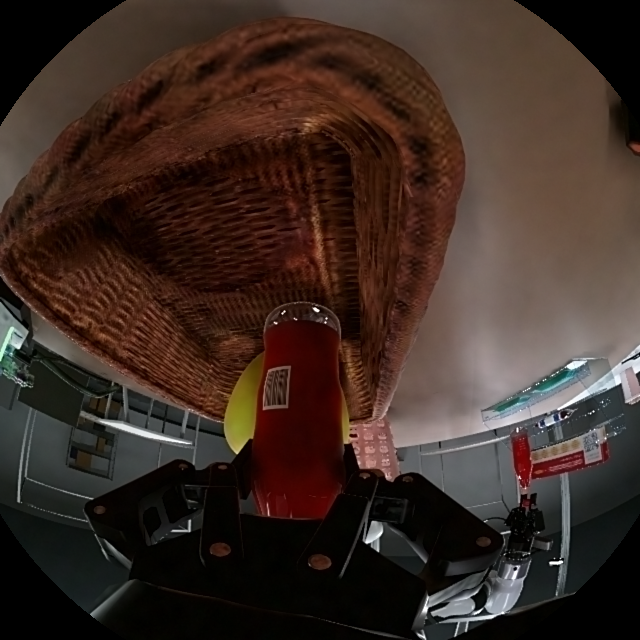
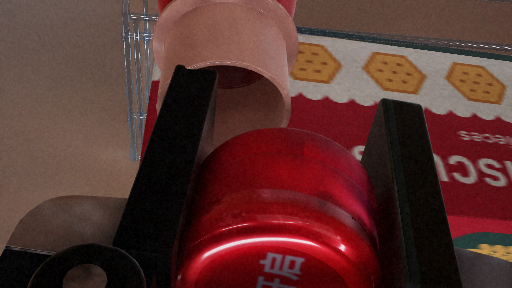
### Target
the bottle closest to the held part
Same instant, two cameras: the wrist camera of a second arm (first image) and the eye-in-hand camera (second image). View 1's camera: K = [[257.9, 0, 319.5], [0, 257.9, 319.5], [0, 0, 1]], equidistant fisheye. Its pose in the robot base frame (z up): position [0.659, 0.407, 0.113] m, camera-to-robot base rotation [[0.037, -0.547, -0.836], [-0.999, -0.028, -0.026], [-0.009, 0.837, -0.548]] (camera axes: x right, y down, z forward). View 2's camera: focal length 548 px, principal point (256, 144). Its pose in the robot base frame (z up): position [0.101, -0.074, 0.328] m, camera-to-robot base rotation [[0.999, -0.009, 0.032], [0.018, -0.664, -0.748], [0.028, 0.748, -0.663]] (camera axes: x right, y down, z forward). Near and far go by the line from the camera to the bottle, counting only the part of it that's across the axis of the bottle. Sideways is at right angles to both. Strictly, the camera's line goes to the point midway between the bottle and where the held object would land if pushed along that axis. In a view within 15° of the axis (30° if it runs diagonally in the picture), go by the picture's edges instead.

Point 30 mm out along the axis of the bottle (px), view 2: (222, 266)
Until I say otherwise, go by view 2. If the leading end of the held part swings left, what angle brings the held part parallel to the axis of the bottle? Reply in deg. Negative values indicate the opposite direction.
+8
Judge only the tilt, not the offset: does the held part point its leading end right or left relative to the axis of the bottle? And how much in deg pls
Right, 8°
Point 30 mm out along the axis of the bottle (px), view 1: (525, 503)
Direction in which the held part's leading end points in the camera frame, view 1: [0.23, -0.88, 0.42]
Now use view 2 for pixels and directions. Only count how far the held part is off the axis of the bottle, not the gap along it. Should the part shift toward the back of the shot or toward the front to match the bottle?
Toward the front
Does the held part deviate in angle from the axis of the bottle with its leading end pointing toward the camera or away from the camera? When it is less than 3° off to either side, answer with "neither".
Away
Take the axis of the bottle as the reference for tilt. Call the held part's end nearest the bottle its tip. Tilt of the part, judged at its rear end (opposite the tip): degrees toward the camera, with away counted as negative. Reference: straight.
13°
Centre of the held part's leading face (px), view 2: (283, 201)
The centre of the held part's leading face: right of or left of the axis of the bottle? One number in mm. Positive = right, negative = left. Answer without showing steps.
+9
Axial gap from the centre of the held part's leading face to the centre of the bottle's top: 19 mm
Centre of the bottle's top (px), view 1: (525, 493)
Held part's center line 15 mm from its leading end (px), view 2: (275, 275)
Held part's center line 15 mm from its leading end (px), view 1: (527, 505)
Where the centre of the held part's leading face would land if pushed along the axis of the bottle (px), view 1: (527, 493)
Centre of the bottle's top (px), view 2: (224, 113)
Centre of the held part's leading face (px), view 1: (528, 499)
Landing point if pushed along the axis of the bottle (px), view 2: (276, 115)
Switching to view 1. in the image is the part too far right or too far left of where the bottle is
too far right
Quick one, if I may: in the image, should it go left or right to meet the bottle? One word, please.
left
